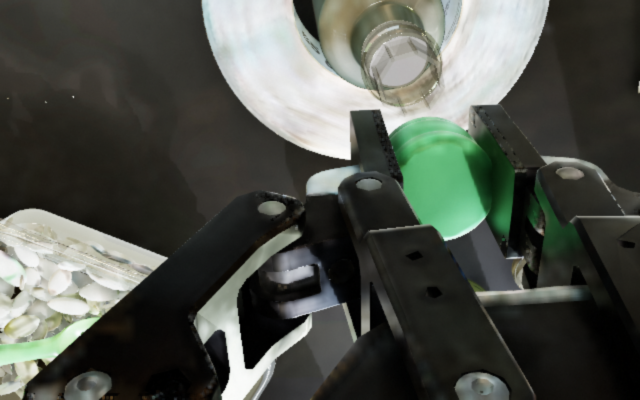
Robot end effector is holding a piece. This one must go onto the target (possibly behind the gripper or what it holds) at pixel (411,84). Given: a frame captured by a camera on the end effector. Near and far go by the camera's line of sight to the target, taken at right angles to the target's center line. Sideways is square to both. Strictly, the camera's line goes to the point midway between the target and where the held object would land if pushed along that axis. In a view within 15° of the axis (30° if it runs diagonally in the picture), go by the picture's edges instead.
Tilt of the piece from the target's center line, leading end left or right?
left
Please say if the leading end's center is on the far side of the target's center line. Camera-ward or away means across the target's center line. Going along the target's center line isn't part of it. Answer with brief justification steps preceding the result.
Leading end at [426, 165], target at [411, 84]
Gap along the axis ≈ 38.6 mm
Pushed straight on, it lands at [402, 111]
Its miss has a component of 19.6 px away from the camera
Scale that way ≈ 3.17 px/mm
Offset = 19.6 / 3.17 = 6.2 mm
=> yes
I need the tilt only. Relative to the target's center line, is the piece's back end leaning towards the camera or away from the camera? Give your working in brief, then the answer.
If it were straight, the piece would be seen about 27° from end-on
It's seen about 22° from end-on
Its back end leans 27 - 22 = 5° towards the camera, so its leading end points away from the camera
=> towards
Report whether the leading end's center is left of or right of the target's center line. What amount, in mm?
5.7 mm left
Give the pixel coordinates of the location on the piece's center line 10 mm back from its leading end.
[434, 179]
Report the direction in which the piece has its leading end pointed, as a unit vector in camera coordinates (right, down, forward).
[-0.05, -0.36, 0.93]
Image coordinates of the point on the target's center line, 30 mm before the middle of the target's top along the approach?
[430, 122]
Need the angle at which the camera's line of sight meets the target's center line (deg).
21
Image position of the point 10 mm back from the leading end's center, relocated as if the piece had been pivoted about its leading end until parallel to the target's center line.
[434, 183]
